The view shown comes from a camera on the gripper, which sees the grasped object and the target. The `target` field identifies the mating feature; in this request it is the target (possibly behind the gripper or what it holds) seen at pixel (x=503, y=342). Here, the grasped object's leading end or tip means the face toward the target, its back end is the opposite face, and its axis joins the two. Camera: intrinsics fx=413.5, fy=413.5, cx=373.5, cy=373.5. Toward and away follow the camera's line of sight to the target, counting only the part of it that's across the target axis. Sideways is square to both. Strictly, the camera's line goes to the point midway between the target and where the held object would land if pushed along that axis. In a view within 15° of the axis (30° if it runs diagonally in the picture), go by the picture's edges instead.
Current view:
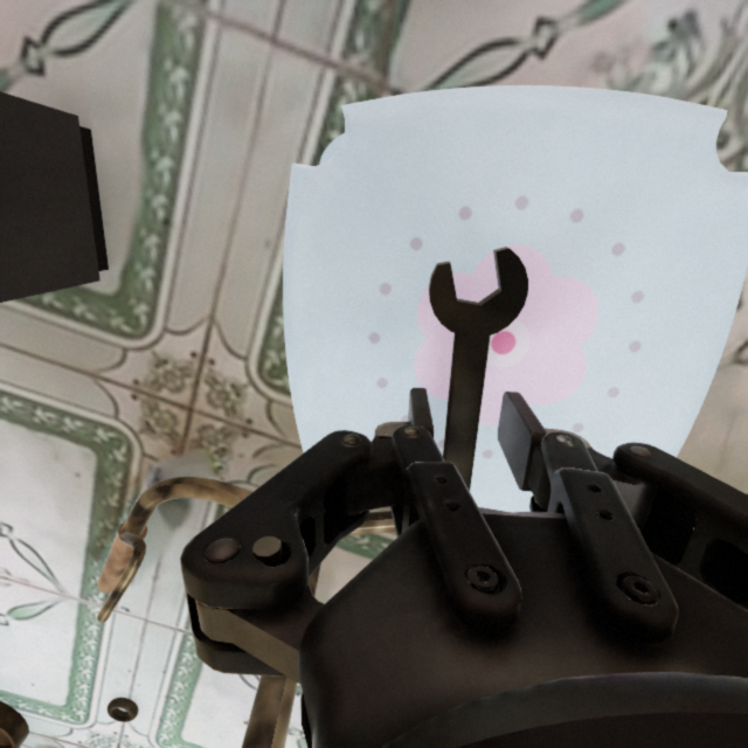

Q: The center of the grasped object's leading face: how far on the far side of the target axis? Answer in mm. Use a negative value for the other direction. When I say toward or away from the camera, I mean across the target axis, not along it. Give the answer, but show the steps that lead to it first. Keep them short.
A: Leading end at [462, 422], target at [503, 342]
Gap along the axis ≈ 36.5 mm
Pushed straight on, it lands at [452, 387]
Its miss has a component of 18.1 px further from the camera
Scale that way ≈ 1.92 px/mm
Offset = 18.1 / 1.92 = 9.4 mm
Answer: +9.4
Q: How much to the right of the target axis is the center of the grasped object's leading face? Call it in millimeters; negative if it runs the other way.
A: -31.3
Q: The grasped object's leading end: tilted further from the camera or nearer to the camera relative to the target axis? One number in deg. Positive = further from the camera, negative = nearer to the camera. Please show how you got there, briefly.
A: If it were straight, the grasped object would be seen about 29° from end-on
It's seen about 31° from end-on
Its back end leans 31 - 29 = 2° further from the camera, so its leading end points nearer to the camera
Answer: -2
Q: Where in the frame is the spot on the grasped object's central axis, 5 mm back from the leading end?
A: [464, 428]
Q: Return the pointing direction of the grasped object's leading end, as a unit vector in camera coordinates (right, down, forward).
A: [0.06, -0.40, 0.92]
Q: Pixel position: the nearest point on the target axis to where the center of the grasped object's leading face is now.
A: [525, 368]
